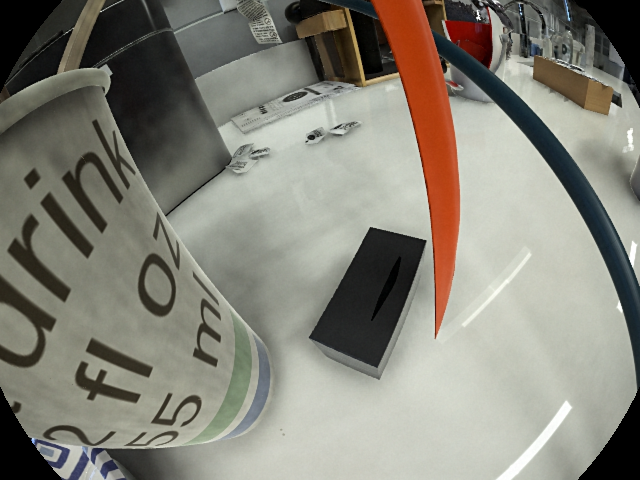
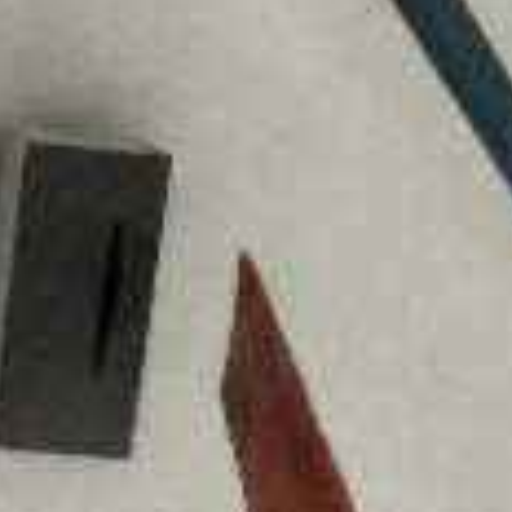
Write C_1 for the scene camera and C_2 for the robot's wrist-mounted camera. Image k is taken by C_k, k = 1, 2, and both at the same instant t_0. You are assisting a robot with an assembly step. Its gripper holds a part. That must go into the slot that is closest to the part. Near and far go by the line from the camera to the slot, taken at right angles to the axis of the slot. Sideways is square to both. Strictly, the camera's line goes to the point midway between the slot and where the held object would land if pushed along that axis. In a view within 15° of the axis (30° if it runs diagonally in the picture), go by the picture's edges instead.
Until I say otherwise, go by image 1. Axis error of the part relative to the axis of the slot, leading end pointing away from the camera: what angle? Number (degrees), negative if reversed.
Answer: -1
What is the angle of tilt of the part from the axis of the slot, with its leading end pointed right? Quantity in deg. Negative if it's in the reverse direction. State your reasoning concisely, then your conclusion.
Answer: Leading end at (446, 302)
50 mm back along its center line: (442, 156)
If it were straight, that would be at (492, 161)
The difference has a component of 49.7 px left
At about 5.76 px/mm, that's 49.7 / 5.76 = 8.6 mm
Its rear end leans asin(8.6 / 50) = 10° that way, so its leading end points right
So: 10
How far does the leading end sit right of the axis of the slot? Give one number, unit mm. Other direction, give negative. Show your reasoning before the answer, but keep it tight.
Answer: Leading end at (446, 302), slot at (388, 286)
Gap along the axis ≈ 2.8 mm
Pushed straight in, it lands at (444, 306)
Its miss has a component of 59.5 px right
Scale that way ≈ 2.94 px/mm
Offset = 59.5 / 2.94 = 20.2 mm
So: 20.2
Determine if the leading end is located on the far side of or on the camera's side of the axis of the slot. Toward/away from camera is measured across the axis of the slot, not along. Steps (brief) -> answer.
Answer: Image 1: leading end at (446, 302), slot at (388, 286)
Image 2: leading end at (232, 321), slot at (109, 301)
Let g be the gap along the axis, d the offset away from image 1's camera, and s the offset to the right in image 1
s ≈ 20.3 mm
In image 1 it looks -5.8 mm out along the axis: 0.49 g + 0.85 d - 0.21 s = -5.8
In image 2 it looks 16.8 mm out along the axis: 0.25 g - 0.69 d + 0.68 s = 16.8
Solving: g = 2.7 mm, d = -3.4 mm
So: Camera's side
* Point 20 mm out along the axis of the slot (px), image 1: (387, 251)
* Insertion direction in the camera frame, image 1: [0.24, 0.64, 0.73]
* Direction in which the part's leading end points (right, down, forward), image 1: [0.38, 0.67, 0.64]
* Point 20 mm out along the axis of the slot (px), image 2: (131, 324)
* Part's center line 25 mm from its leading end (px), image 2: (241, 349)
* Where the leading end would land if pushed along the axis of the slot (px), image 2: (228, 318)
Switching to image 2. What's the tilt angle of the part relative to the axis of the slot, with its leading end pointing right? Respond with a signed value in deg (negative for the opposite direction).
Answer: 10
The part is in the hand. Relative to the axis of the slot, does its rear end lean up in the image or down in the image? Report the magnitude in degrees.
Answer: 1° up
